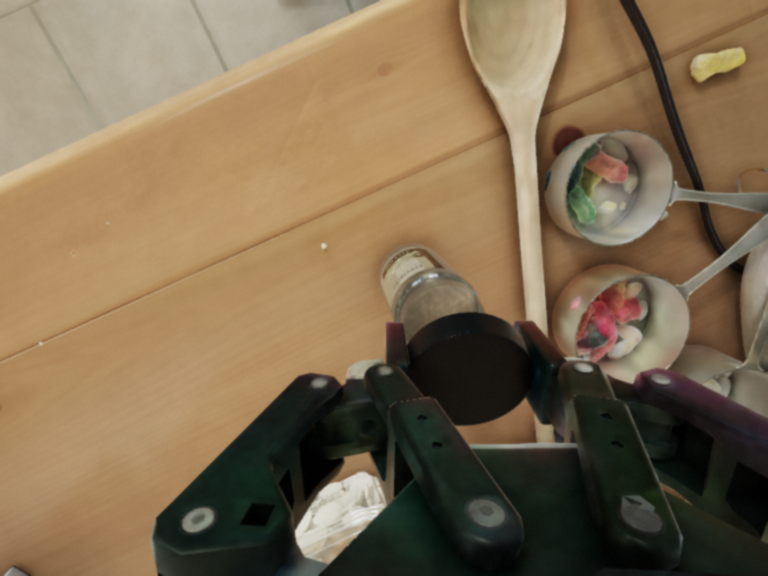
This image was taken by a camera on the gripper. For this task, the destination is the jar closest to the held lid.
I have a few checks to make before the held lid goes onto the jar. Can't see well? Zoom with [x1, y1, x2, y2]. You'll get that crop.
[340, 190, 580, 430]
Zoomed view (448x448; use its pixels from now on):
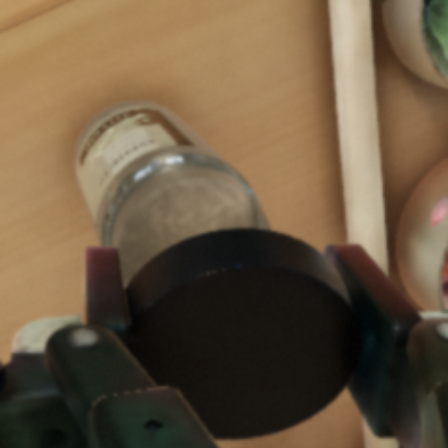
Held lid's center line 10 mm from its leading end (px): (239, 357)
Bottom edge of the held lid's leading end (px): (220, 399)
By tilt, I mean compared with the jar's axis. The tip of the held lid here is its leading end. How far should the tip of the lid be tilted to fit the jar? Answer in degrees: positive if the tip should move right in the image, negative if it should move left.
-5°
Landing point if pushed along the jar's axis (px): (192, 259)
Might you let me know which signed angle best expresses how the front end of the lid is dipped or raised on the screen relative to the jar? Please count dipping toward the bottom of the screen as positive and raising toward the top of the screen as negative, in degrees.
-17°
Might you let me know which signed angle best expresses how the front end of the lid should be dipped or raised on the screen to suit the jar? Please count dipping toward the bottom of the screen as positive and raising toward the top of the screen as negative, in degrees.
+17°
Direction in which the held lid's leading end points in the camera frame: [0.00, -0.55, 0.84]
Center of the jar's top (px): (196, 254)
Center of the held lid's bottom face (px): (230, 319)
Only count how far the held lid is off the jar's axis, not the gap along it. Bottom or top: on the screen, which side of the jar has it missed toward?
bottom
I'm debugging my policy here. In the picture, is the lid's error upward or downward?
Downward
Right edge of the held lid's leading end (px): (345, 321)
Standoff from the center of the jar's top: 31 mm
